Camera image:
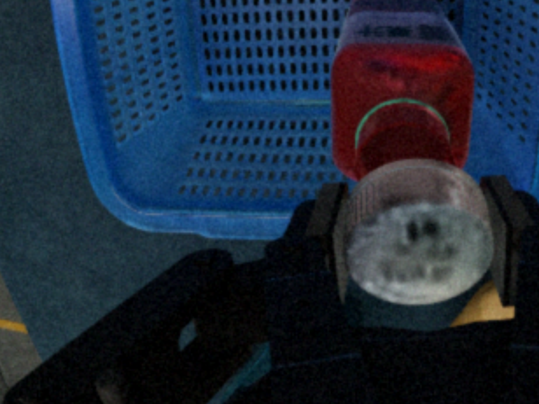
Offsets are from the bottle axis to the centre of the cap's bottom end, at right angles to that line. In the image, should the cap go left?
Yes

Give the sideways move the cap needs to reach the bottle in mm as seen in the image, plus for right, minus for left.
-2.2 mm

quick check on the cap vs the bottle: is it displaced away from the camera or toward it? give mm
toward the camera, 2.1 mm

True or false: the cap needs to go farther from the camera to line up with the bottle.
True

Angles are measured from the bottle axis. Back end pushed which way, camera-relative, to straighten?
Toward the camera.

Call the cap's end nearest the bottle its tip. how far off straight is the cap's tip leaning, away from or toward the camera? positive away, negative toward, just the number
-8°
